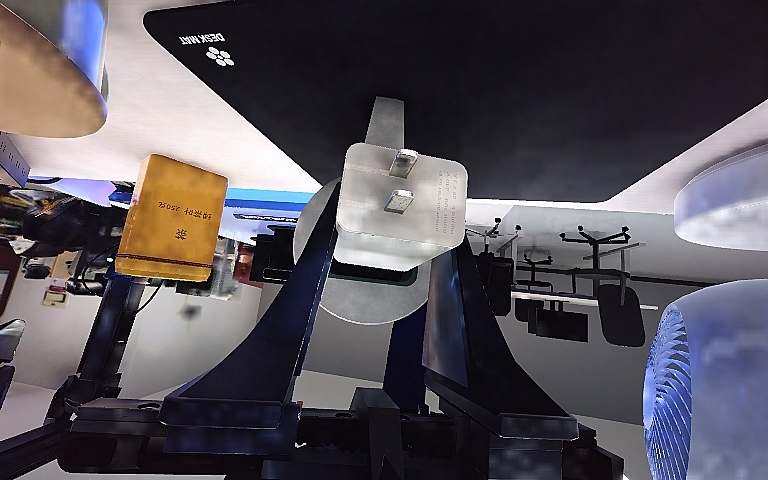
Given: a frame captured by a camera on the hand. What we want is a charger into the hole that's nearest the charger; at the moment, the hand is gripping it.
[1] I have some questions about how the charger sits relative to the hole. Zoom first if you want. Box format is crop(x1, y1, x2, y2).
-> crop(280, 160, 450, 330)
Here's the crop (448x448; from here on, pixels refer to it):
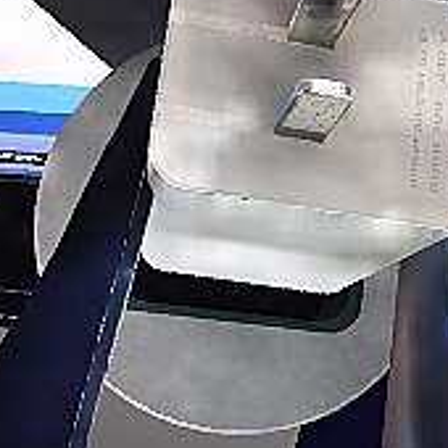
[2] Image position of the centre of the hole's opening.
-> (244, 223)
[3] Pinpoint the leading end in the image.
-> (254, 206)
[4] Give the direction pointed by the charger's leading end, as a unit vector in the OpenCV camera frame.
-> [-0.17, 0.22, 0.96]
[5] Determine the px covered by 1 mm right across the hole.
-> 4.7
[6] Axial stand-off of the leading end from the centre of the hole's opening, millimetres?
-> Unclear when looking along the axis: roughly 0 to 13 mm. A side view would settle it.
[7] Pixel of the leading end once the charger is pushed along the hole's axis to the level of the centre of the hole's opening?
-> (250, 212)
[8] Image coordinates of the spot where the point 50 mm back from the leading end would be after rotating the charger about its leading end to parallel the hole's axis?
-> (286, 151)
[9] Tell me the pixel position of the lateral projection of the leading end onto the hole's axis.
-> (247, 218)
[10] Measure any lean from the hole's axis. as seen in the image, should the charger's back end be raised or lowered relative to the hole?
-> it should be lowered.
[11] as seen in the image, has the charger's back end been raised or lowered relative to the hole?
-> it's been raised.
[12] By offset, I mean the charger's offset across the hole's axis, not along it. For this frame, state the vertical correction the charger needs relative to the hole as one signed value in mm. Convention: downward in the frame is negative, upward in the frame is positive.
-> -2.4 mm
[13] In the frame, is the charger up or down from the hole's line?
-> It's up from the line in the frame.
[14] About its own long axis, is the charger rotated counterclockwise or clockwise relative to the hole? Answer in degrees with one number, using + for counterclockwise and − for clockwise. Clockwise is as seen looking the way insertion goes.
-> -0.7
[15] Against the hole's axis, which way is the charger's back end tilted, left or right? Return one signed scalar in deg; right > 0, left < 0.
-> 3.4
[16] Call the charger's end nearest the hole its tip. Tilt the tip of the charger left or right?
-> Right
